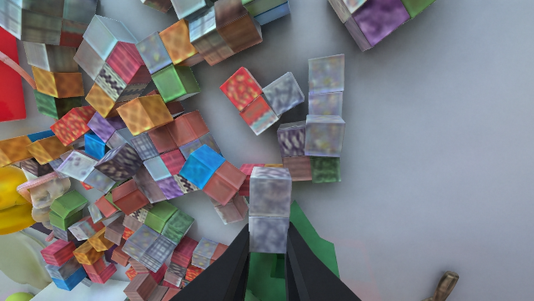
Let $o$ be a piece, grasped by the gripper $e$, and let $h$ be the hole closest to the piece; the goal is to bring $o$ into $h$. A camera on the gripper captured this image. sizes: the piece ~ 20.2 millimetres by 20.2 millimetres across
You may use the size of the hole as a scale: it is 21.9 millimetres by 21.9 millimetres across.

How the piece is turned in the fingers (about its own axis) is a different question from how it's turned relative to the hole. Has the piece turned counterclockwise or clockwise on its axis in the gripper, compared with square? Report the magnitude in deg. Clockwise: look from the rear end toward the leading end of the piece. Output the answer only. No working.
counterclockwise, 1 deg
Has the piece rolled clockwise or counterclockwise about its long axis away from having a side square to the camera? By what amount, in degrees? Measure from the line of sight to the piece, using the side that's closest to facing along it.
counterclockwise, 1 deg
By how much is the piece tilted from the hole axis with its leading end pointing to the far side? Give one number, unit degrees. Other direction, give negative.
-10
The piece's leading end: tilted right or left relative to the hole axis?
left
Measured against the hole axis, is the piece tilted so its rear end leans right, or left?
right
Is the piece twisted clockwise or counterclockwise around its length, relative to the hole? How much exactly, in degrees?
counterclockwise, 10 deg
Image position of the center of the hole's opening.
[290, 261]
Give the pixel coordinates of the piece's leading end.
[267, 240]
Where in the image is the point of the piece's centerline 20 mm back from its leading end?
[269, 207]
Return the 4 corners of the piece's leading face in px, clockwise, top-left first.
[251, 229], [284, 230], [287, 254], [247, 252]
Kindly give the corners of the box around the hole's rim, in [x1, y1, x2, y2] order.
[270, 245, 309, 281]
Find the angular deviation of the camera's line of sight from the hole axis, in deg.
38 deg
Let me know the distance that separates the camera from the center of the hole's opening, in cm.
13.2 cm
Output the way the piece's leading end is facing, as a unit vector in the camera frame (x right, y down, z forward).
[-0.04, 0.98, 0.18]
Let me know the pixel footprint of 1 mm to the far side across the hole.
1.5
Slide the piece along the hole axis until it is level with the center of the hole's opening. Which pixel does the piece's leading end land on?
[271, 265]
